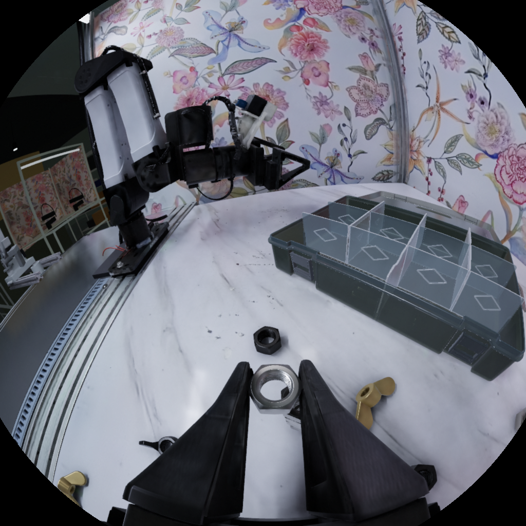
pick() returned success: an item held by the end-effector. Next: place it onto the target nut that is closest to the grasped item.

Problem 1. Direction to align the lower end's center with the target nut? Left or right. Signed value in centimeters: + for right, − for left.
+1.38
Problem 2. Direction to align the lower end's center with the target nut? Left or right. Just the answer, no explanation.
right
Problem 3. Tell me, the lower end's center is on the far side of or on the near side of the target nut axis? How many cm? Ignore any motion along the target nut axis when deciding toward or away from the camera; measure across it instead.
far side, 0.18 cm
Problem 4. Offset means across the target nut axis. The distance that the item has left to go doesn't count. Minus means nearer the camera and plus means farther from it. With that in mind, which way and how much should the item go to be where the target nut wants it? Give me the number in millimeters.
-1.8 mm
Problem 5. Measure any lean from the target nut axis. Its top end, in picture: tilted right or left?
right
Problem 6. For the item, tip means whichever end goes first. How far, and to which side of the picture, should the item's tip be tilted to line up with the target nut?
7° to the right
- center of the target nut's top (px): [302, 398]
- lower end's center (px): [274, 393]
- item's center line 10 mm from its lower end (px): [274, 386]
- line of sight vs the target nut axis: 18°
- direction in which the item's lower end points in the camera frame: [0.03, 0.81, 0.59]
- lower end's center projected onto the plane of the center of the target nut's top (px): [276, 399]
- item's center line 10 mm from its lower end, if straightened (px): [272, 386]
